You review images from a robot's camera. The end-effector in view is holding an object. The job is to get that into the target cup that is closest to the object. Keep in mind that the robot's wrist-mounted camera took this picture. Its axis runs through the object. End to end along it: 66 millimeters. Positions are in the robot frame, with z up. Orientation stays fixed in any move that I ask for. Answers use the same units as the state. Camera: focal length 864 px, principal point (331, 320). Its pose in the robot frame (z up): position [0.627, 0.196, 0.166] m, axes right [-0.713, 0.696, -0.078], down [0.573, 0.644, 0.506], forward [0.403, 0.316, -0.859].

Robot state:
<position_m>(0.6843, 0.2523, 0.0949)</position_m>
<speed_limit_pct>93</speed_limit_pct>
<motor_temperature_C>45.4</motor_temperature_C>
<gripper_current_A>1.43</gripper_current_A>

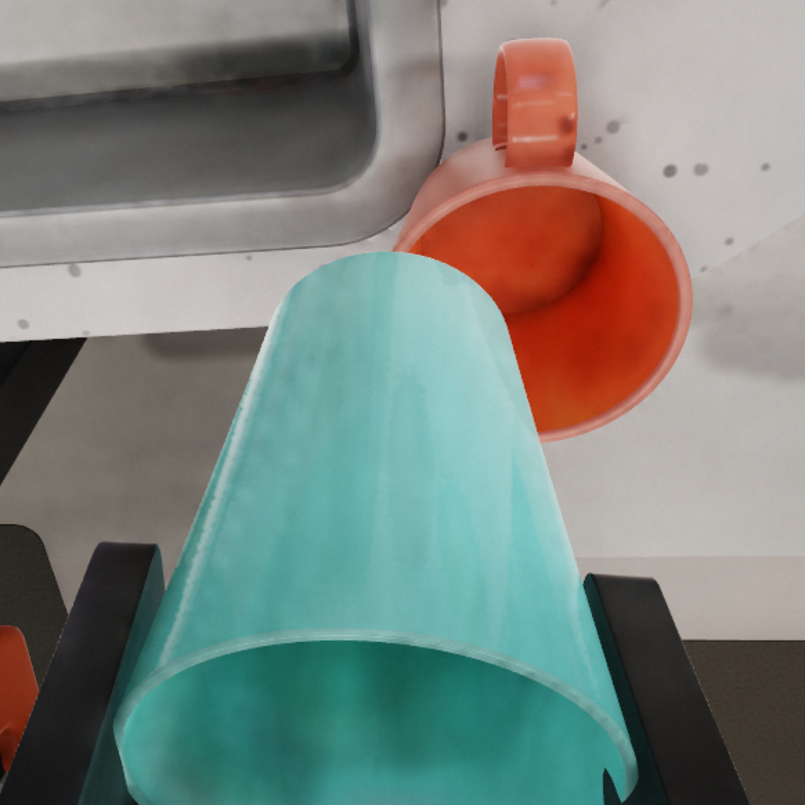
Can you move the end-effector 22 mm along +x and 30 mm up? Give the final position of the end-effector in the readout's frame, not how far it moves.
(0.7063, 0.2523, 0.1249)

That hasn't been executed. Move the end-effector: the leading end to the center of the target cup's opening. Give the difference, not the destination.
(-0.0113, 0.0261, -0.0287)
